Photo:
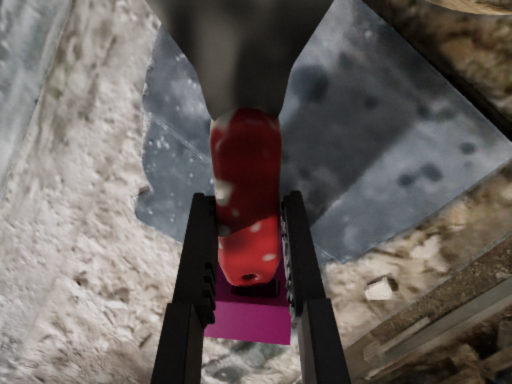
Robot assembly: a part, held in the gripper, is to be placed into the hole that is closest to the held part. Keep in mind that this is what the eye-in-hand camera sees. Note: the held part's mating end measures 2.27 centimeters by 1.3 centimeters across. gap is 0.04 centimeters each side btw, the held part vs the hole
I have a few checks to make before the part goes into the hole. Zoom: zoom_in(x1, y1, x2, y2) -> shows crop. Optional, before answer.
zoom_in(160, 120, 390, 350)
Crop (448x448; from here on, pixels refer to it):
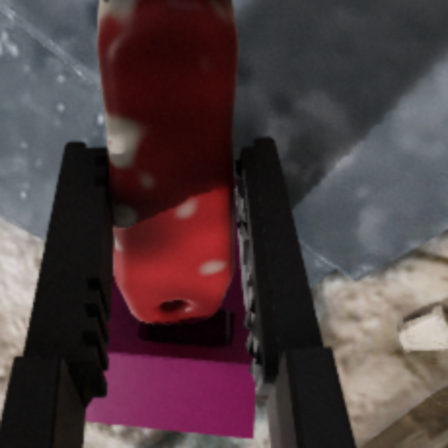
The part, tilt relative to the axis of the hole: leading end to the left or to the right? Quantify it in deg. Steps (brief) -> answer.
Leading end at (175, 301)
50 mm back along its center line: (171, 198)
If it were straight, that would be at (168, 120)
The difference has a component of 1.8 px to the right
At about 4.91 px/mm, that's 1.8 / 4.91 = 0.4 mm
Its back end leans asin(0.4 / 50) = 0° that way
=> 0 degrees
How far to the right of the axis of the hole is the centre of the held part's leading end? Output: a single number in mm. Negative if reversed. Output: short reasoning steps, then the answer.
Leading end at (175, 301), hole at (187, 324)
Gap along the axis ≈ 4.6 mm
Pushed straight in, it lands at (175, 316)
Its miss has a component of 11.4 px to the left
Scale that way ≈ 3.94 px/mm
Offset = 11.4 / 3.94 = 2.9 mm
=> -2.9
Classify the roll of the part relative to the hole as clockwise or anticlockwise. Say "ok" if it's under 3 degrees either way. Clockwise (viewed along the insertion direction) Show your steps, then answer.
Across its leading end, its midline runs from (148, 303) to (201, 300)
Matched to the hole, that would run from (149, 298) to (201, 305)
So it's rolled about 11° anticlockwise
=> anticlockwise
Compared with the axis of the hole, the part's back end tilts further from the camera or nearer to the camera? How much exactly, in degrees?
nearer, 28 degrees
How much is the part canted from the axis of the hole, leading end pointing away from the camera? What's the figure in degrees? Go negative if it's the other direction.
+28
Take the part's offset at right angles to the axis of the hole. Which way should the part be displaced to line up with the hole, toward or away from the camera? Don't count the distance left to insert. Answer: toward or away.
toward
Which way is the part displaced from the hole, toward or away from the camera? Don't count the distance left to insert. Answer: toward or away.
away
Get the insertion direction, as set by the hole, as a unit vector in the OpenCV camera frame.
[0.02, 0.91, 0.42]
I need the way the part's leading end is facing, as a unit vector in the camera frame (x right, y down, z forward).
[0.00, 0.60, 0.80]
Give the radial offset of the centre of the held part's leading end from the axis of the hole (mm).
4.4 mm
